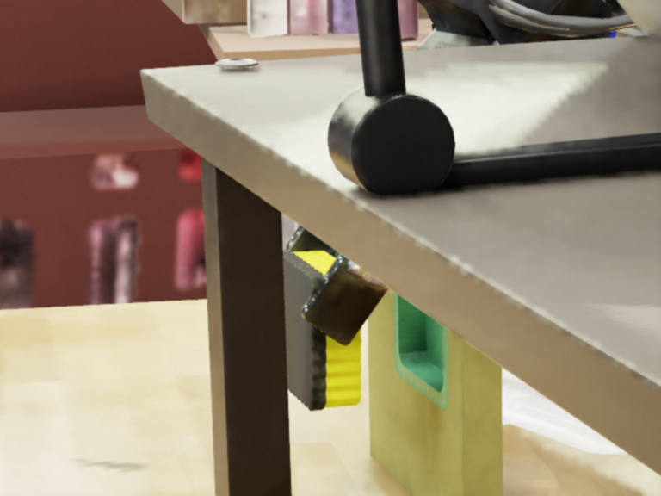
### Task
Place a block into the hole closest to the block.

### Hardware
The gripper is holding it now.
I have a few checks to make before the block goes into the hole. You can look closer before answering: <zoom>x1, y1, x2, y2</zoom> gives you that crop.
<zoom>260, 160, 530, 430</zoom>
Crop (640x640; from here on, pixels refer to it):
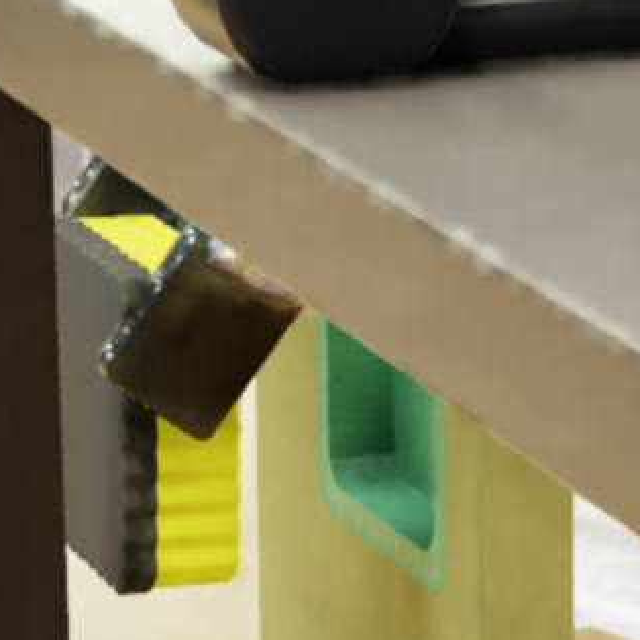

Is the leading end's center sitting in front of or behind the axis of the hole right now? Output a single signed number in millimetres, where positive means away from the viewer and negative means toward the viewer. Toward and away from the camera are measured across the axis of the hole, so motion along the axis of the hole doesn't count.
0

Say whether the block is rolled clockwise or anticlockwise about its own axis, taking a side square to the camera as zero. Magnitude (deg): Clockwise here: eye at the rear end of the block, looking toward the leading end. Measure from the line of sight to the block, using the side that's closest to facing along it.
clockwise, 14 degrees

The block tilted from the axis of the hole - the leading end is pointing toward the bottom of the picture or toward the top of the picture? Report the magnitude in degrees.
down, 1 degree

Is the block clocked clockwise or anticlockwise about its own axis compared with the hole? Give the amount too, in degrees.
0 degrees
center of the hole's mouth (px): x=378, y=361
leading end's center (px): x=194, y=394
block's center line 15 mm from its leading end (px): x=104, y=400
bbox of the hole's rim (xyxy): [324, 171, 434, 559]
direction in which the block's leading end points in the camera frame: [0.96, -0.05, 0.28]
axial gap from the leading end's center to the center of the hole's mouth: 31 mm
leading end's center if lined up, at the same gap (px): x=193, y=377
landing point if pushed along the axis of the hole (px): x=380, y=378
